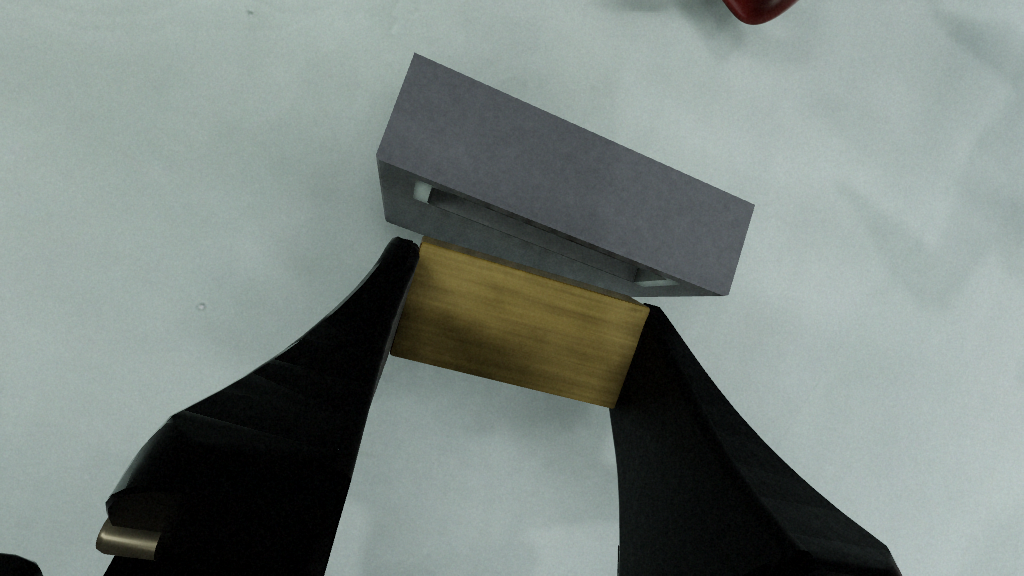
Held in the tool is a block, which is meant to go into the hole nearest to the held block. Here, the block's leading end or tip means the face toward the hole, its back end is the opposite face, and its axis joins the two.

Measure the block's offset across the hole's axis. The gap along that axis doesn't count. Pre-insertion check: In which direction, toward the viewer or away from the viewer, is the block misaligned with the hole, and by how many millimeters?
Toward the viewer, 1.9 mm

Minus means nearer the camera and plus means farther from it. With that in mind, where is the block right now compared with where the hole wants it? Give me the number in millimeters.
-1.9 mm

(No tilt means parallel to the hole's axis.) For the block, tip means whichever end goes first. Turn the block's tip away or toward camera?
away

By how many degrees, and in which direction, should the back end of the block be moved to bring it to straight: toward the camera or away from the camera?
14°, toward the camera
